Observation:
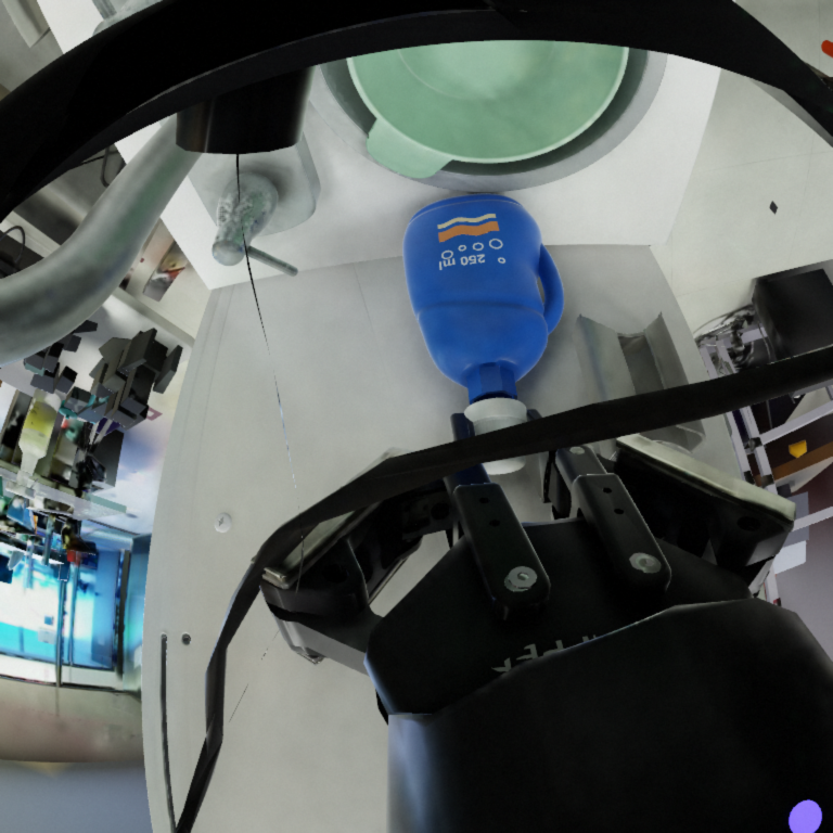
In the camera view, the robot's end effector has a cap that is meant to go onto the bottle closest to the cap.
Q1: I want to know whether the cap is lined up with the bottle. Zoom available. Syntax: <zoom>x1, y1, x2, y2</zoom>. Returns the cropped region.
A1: <zoom>420, 340, 560, 480</zoom>
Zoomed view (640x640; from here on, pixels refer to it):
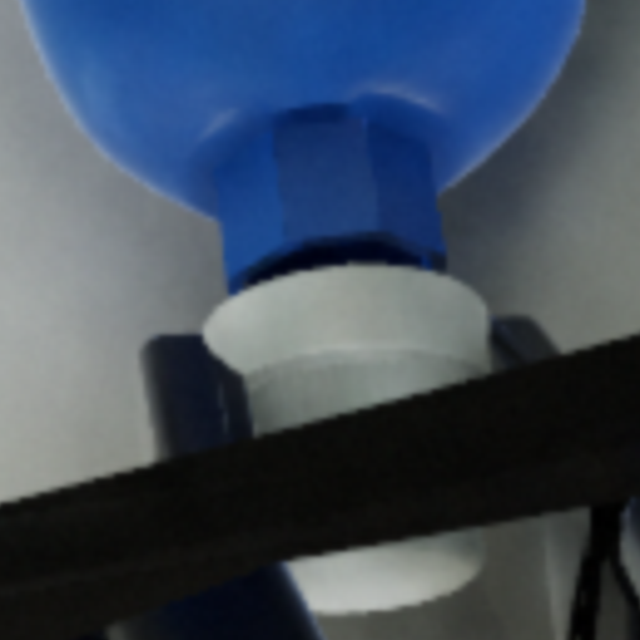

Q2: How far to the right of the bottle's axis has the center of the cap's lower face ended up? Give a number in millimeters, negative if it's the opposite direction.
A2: 0.1

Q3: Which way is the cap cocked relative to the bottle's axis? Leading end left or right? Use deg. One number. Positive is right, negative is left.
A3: 1

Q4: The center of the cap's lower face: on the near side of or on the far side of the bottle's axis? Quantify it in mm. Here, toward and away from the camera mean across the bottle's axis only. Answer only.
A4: 4.0 mm to the far side

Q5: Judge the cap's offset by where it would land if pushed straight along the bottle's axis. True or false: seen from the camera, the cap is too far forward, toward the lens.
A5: False

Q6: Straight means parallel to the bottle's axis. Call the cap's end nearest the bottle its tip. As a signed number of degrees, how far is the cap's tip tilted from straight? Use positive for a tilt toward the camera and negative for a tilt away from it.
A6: +3°

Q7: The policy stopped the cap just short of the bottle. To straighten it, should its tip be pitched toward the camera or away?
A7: Its tip should be pitched away from the camera.
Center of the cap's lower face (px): (344, 324)
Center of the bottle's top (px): (337, 288)
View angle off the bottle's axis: 62°
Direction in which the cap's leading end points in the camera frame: [-0.03, -0.91, 0.41]
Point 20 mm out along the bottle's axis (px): (365, 504)
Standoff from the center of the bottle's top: 1.5 mm
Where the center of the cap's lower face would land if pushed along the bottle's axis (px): (342, 309)
